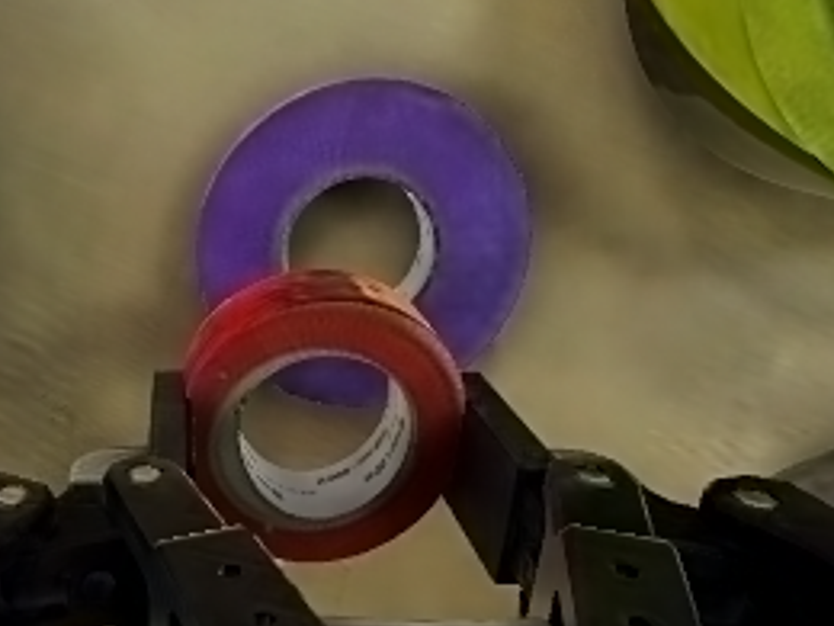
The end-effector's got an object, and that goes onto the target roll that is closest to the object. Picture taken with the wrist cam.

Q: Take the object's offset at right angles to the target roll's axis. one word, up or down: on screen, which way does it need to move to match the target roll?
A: up
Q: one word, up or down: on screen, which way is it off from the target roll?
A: down
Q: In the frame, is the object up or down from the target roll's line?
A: It's down from the line in the frame.
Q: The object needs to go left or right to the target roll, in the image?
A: Right
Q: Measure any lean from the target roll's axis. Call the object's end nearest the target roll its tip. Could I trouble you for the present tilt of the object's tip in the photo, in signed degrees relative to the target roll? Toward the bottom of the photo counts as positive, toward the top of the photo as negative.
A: -7°
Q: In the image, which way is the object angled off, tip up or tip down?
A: Tip up
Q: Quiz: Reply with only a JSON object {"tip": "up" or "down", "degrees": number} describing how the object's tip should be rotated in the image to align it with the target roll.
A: {"tip": "down", "degrees": 7}
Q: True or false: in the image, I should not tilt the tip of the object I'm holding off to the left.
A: True
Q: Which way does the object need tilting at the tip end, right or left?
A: Right
